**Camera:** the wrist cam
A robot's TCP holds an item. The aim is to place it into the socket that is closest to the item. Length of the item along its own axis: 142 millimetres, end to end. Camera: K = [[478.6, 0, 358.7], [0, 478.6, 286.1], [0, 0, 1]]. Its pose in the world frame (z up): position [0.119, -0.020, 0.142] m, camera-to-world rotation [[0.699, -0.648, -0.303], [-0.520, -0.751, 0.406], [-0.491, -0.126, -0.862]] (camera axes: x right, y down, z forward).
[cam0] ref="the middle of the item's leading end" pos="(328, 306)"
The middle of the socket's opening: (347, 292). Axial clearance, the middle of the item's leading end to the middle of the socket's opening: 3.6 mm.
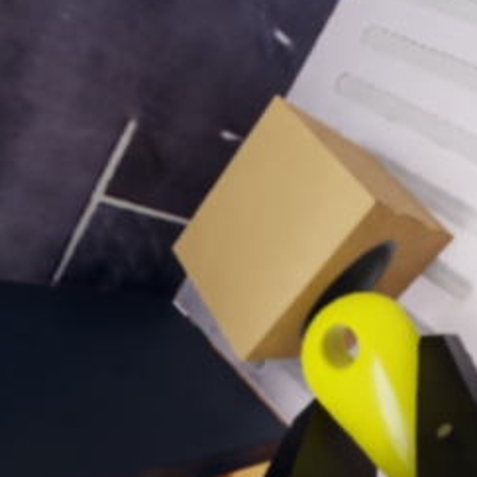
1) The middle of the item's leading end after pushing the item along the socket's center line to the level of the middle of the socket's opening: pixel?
(321, 296)
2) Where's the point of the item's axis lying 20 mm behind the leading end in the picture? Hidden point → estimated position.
(370, 373)
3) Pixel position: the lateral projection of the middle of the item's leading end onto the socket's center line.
(354, 302)
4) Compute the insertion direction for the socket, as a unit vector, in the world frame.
[-0.07, 1.00, 0.00]
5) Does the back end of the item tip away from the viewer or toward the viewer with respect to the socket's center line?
away
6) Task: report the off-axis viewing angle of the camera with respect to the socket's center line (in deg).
64°
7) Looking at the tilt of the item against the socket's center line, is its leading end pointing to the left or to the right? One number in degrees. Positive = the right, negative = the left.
5
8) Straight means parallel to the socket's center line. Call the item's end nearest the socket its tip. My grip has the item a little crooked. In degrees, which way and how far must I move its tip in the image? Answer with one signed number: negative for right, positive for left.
5°
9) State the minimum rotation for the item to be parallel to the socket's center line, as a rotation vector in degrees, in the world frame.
[-8, -1, 8]
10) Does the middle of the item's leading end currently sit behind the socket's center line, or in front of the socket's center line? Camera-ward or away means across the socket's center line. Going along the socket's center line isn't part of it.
in front
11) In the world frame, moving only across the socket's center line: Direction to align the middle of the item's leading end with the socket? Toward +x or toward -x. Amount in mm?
+x, 3 mm
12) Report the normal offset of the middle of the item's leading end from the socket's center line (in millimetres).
10 mm
